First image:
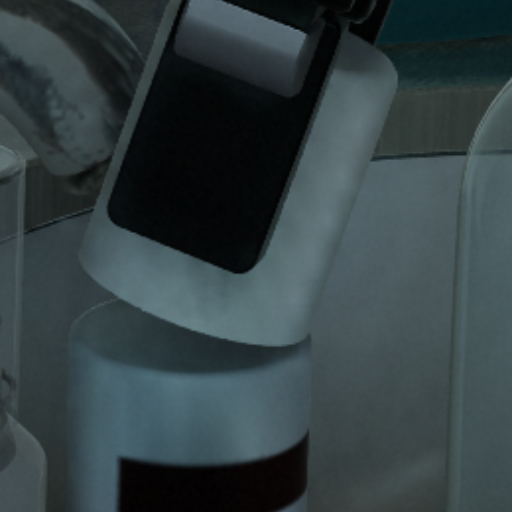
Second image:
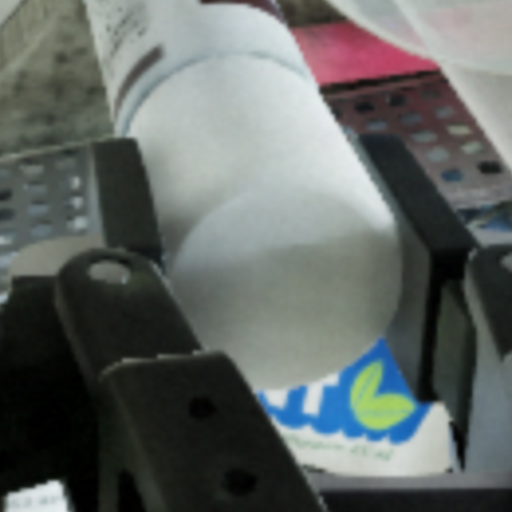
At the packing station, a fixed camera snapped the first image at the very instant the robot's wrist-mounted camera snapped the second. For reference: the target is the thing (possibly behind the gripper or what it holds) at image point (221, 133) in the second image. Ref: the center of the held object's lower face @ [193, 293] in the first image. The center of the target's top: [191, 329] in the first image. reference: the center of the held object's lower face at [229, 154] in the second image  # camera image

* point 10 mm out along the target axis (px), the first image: [193, 262]
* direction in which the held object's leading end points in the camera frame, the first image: [-0.32, 0.91, 0.28]
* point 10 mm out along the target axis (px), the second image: [236, 173]
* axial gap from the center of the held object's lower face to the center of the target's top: 5 mm
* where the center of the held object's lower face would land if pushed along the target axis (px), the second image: [221, 132]
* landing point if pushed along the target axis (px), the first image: [192, 329]
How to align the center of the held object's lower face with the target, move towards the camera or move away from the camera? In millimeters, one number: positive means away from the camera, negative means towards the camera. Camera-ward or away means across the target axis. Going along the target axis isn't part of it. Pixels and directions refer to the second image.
0
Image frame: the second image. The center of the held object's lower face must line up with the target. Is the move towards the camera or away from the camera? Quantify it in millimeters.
0 mm
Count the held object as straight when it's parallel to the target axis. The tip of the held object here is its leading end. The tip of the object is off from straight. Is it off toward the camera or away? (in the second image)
away
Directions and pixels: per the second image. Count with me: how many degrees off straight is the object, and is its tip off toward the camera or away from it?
17 degrees, away from the camera.
